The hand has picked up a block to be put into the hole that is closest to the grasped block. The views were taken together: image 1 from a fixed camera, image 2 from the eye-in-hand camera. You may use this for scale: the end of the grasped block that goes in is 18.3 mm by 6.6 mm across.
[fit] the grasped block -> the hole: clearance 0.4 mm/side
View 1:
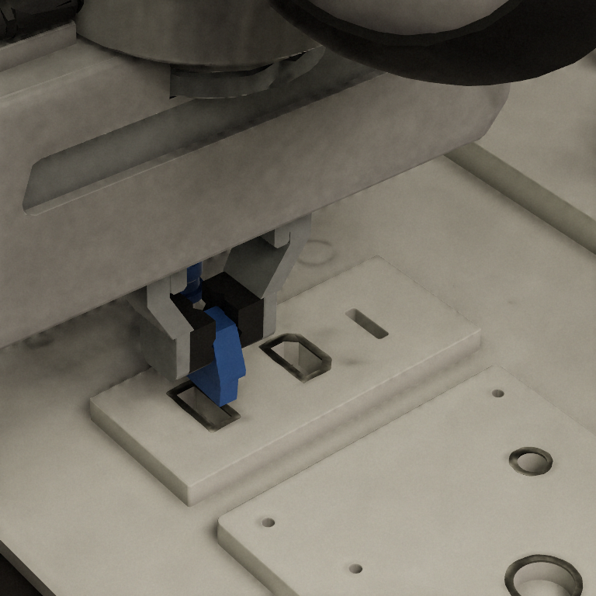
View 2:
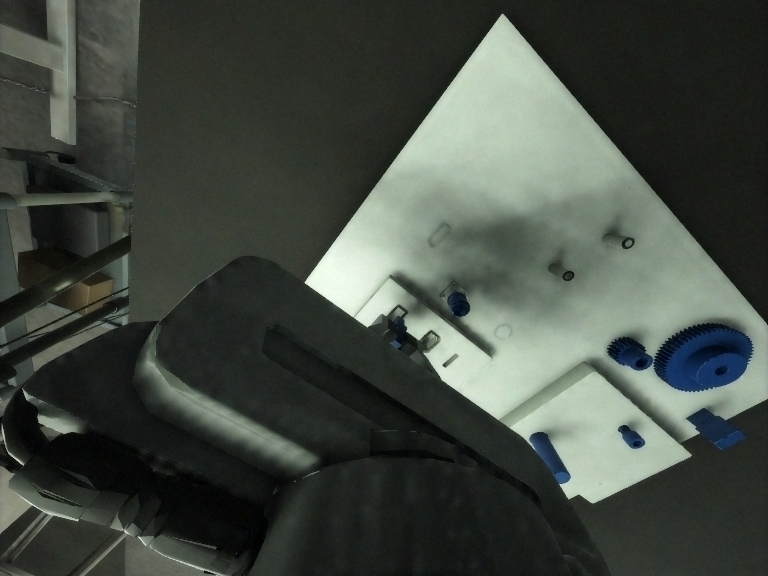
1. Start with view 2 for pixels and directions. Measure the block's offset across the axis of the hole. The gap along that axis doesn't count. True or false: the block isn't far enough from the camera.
False
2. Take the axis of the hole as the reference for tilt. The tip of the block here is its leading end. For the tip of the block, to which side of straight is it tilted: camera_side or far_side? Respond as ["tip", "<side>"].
["tip", "camera_side"]
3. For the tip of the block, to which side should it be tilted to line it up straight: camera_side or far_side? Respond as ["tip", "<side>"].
["tip", "far_side"]
